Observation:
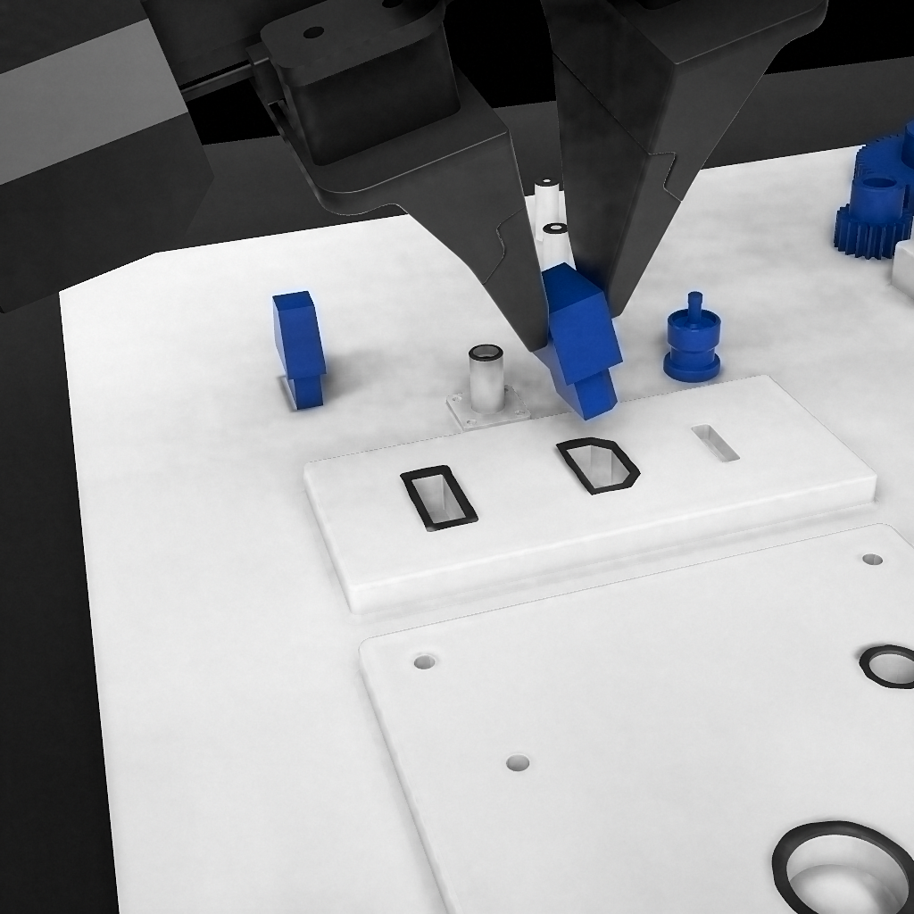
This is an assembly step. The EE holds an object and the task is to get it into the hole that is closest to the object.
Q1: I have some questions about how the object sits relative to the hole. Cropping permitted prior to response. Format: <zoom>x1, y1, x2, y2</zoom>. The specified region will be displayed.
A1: <zoom>370, 180, 780, 590</zoom>
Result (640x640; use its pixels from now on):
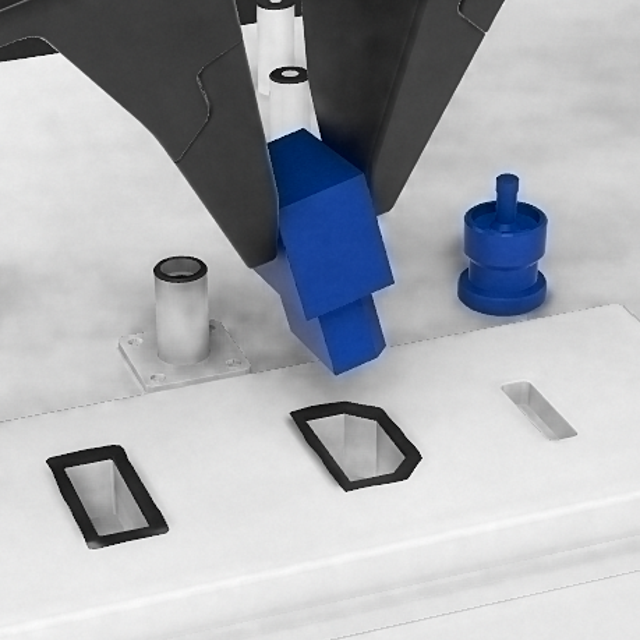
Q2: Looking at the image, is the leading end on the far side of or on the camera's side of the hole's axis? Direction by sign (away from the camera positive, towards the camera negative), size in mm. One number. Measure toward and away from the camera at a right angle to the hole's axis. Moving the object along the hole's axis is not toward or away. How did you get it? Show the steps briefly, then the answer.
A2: Leading end at (340, 340), hole at (359, 441)
Gap along the axis ≈ 21.0 mm
Pushed straight in, it lands at (339, 474)
Its miss has a component of 32.8 px towards the camera
Scale that way ≈ 3.83 px/mm
Offset = 32.8 / 3.83 = 8.6 mm
Final answer: -8.6
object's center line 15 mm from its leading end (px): (311, 241)
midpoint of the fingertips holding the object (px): (299, 230)
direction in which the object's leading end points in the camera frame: [0.30, 0.83, 0.47]
